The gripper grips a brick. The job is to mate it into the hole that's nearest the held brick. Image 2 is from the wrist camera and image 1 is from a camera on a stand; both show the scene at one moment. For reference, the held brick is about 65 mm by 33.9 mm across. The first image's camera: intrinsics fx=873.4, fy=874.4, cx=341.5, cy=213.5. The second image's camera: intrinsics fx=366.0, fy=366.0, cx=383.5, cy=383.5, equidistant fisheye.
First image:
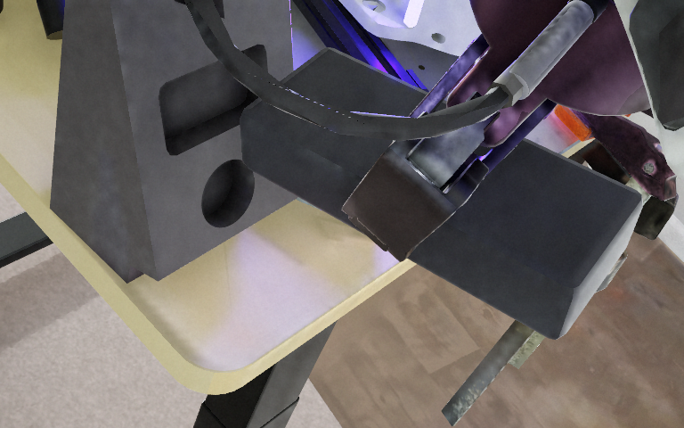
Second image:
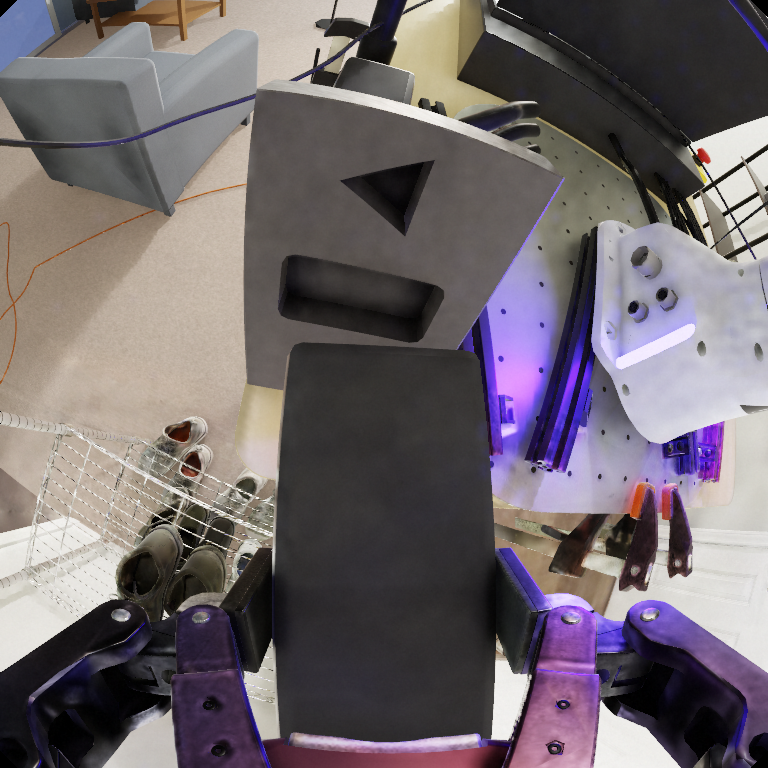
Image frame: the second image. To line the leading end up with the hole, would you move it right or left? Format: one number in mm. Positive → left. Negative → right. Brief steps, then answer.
Leading end at (382, 363), hole at (358, 302)
Gap along the axis ≈ 32.6 mm
Pushed straight in, it lands at (384, 302)
Its miss has a component of 26.3 px right
Scale that way ≈ 2.38 px/mm
Offset = 26.3 / 2.38 = 11.1 mm
Answer: 11.1
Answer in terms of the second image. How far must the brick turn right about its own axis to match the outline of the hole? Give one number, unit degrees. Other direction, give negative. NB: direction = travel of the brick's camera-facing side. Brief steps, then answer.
Across its leading end, its midline runs from (296, 359) to (464, 367)
Matched to the hole, that would run from (296, 353) to (459, 372)
So it's rolled about 9° left
Answer: 9
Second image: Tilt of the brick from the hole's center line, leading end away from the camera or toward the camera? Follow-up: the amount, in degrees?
toward, 12 deg
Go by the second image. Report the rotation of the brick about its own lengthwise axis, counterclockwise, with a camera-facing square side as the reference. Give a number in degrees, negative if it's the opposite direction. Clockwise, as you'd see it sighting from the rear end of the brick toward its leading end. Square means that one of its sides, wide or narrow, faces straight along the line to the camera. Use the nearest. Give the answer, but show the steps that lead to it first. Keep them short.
Across its leading end, its midline runs from (296, 359) to (464, 367)
Square to the camera, that would run from (298, 363) to (466, 363)
So it's rolled about 6° clockwise
Answer: -6
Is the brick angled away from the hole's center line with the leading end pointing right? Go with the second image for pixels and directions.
no
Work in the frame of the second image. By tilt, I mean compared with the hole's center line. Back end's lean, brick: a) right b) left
a
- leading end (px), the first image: (283, 103)
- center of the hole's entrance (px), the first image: (218, 98)
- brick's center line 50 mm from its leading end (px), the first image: (372, 149)
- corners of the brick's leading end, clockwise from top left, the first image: (236, 110), (325, 44), (324, 96), (240, 164)
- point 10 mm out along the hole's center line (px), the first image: (232, 104)
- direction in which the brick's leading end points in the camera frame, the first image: [-0.80, -0.45, 0.39]
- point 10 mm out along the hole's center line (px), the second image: (356, 318)
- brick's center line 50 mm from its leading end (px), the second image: (382, 504)
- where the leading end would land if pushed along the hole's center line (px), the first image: (234, 85)
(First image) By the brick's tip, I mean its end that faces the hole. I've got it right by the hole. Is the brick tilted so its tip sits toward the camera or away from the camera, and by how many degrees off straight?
Tip toward the camera, 10°
